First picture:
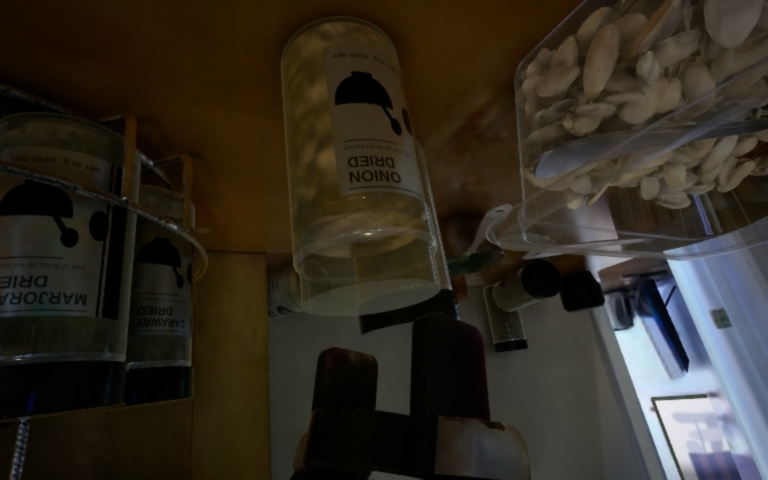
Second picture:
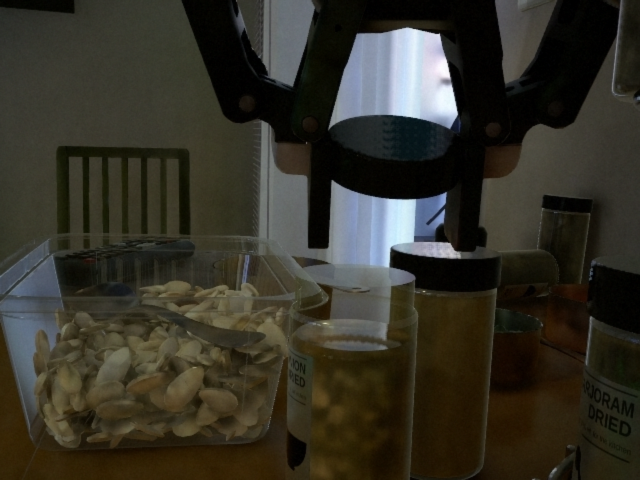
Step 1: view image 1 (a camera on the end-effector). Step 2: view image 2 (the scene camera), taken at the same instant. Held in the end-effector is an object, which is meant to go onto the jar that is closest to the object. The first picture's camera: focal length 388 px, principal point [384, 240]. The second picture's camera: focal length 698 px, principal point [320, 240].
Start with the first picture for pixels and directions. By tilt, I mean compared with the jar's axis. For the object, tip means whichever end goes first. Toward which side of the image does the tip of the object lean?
Right
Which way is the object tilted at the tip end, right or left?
Right
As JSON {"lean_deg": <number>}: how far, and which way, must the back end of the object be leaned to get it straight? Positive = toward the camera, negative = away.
{"lean_deg": -13}
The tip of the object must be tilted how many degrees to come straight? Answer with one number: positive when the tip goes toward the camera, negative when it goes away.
+13°
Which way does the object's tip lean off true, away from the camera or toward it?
Away
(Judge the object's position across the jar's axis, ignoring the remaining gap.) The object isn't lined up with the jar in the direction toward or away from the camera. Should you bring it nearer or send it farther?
Nearer
